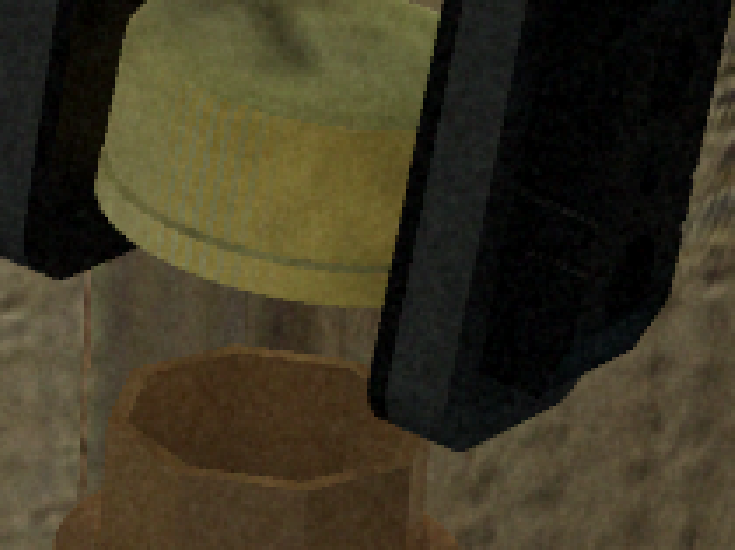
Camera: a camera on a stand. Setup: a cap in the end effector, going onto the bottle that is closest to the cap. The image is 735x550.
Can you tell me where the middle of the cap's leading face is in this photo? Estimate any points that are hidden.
(295, 220)

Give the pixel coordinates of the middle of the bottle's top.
(270, 415)

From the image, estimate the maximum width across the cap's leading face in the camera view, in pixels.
407 px

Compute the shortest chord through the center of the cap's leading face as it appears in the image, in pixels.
158 px

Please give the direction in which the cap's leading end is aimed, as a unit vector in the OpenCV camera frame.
[-0.14, 0.91, 0.39]

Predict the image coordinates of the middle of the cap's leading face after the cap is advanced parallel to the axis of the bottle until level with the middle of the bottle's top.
(280, 416)

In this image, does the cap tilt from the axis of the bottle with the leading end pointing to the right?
No

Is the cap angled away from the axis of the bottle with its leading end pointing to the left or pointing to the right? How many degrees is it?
Left, 5 deg

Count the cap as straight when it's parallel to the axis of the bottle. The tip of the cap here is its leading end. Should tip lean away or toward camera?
away

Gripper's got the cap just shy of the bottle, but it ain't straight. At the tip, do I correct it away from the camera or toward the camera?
Away
